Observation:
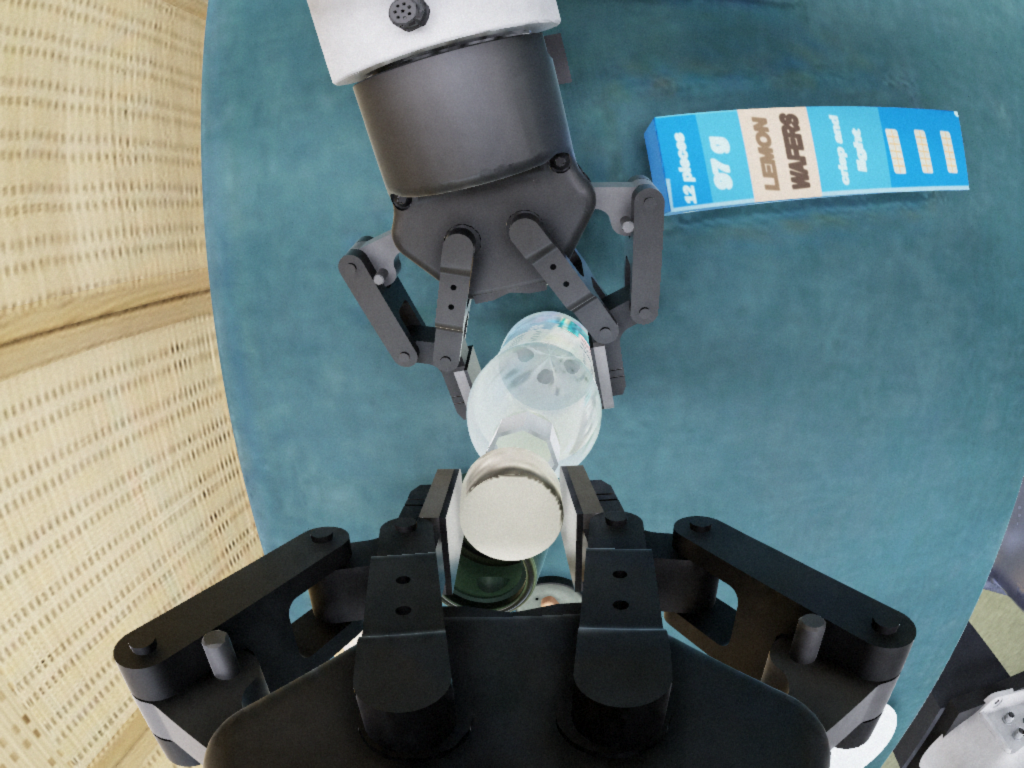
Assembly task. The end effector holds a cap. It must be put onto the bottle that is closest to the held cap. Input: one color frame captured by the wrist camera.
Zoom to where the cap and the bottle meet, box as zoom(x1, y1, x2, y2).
zoom(400, 370, 590, 560)
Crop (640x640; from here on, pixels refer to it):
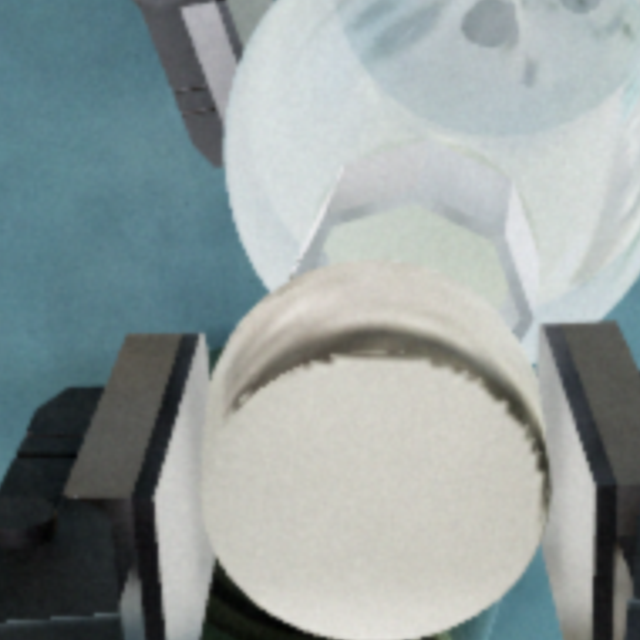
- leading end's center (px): [372, 403]
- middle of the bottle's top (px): [407, 307]
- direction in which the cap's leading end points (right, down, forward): [-0.02, -0.27, 0.96]
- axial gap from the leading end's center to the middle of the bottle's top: 15.8 mm
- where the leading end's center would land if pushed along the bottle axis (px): [393, 331]
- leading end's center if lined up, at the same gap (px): [388, 378]

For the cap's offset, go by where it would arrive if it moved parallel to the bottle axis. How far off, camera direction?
3.1 mm too far from the camera.

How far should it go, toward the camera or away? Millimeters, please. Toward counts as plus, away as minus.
+3.1 mm

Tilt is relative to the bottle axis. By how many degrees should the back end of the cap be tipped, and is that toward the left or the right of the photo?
8°, toward the left.
